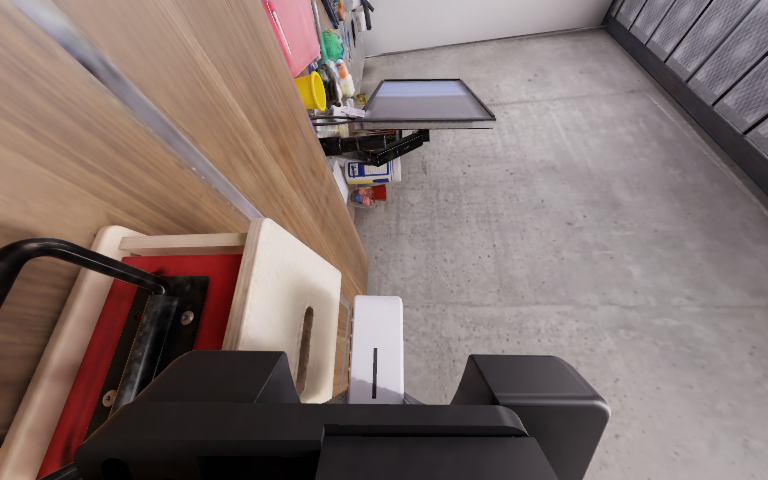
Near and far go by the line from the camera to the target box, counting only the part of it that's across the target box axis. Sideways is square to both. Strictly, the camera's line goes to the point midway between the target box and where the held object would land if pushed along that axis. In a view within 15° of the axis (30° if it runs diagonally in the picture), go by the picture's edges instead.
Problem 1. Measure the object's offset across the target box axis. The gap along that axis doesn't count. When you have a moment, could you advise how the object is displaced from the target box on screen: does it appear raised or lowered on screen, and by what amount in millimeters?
Lowered, 8 mm
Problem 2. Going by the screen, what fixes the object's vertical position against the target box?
Bring it higher
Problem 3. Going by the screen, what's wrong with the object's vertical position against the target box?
It's low
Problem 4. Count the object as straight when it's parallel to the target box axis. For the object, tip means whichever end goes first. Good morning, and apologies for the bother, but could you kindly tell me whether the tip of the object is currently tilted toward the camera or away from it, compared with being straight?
Toward
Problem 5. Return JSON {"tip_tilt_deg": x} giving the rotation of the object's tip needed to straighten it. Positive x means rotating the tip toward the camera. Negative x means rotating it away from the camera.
{"tip_tilt_deg": -10}
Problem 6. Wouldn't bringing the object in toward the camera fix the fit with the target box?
No
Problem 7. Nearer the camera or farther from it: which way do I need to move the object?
Farther from it.
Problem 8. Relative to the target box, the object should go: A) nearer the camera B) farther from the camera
B
